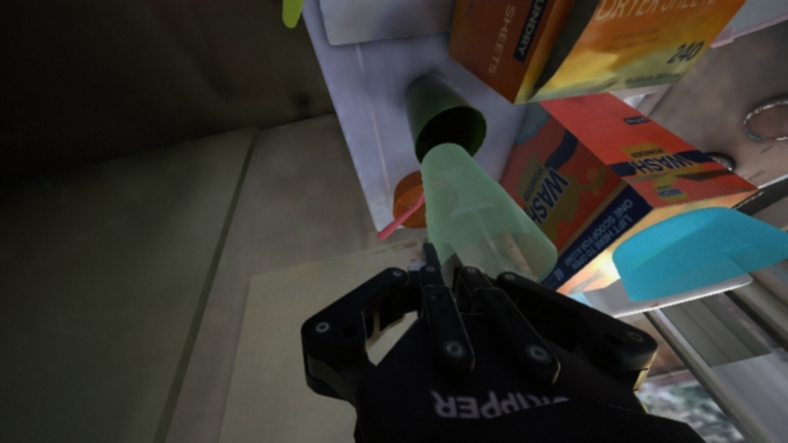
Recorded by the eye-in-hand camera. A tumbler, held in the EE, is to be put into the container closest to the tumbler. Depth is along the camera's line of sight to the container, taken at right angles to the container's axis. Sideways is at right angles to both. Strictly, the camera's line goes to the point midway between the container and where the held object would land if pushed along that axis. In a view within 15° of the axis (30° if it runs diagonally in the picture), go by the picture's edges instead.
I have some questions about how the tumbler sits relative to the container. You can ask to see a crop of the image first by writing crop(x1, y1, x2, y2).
crop(320, 90, 610, 380)
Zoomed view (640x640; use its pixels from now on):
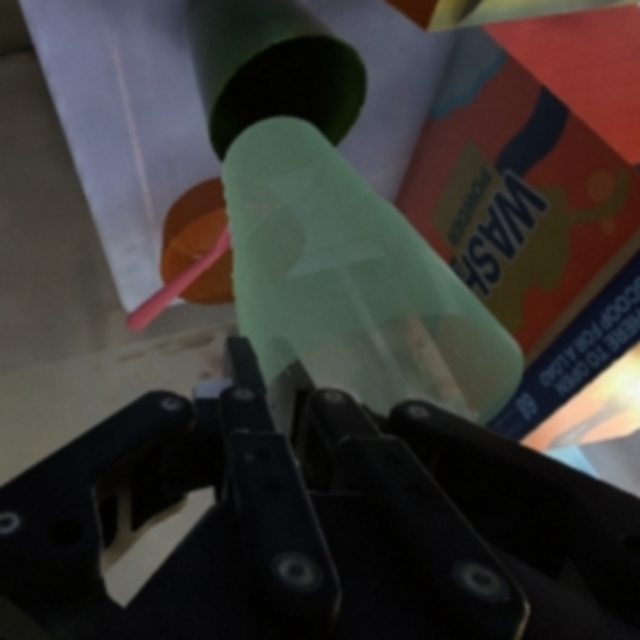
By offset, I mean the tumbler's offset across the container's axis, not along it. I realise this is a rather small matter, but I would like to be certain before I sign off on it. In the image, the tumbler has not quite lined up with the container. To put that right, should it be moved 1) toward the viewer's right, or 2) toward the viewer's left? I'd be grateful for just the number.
1
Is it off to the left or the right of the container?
left
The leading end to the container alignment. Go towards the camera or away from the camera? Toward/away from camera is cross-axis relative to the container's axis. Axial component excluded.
towards
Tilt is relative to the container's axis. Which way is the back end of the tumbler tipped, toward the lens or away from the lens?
Toward the lens
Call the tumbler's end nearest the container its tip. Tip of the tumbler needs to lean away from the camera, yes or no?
No
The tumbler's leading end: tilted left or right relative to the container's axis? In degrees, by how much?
0°
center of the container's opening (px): (287, 114)
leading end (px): (273, 165)
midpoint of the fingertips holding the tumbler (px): (254, 364)
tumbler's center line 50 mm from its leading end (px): (299, 222)
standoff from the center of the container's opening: 8 mm
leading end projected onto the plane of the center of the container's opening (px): (268, 156)
